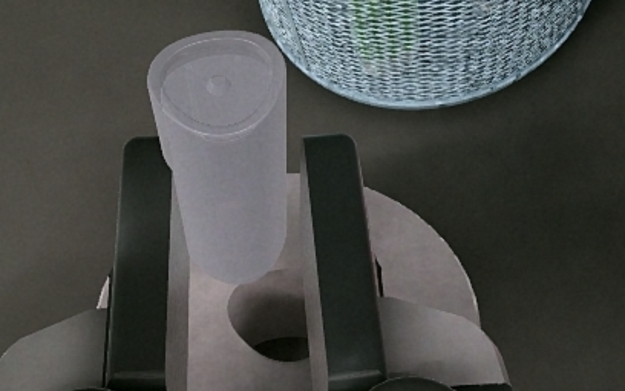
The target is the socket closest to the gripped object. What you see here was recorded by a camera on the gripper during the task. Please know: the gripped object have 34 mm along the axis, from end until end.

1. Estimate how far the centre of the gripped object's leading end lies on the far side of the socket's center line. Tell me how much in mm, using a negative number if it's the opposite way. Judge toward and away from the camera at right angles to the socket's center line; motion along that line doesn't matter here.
+2.6
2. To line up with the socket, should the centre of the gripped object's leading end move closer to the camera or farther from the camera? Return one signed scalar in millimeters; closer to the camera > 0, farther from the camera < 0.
+2.6
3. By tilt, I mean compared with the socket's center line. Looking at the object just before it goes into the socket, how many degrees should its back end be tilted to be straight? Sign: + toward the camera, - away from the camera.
-8.6°
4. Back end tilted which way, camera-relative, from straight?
Toward the camera.
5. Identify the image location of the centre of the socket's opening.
(284, 311)
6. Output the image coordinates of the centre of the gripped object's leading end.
(235, 236)
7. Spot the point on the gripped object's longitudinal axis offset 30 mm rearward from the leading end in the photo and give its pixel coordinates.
(220, 103)
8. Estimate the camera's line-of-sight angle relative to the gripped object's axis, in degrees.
30.7 degrees
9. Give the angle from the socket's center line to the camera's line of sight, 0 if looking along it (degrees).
34.1 degrees
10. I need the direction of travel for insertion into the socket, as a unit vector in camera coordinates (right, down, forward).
[0.06, 0.63, 0.78]
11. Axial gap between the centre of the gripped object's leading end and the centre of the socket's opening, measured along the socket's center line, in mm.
16.2 mm
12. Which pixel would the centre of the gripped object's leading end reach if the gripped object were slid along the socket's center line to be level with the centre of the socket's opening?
(242, 300)
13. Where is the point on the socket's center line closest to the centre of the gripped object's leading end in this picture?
(282, 247)
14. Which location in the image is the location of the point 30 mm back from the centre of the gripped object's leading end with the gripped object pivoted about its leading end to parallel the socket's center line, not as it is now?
(218, 75)
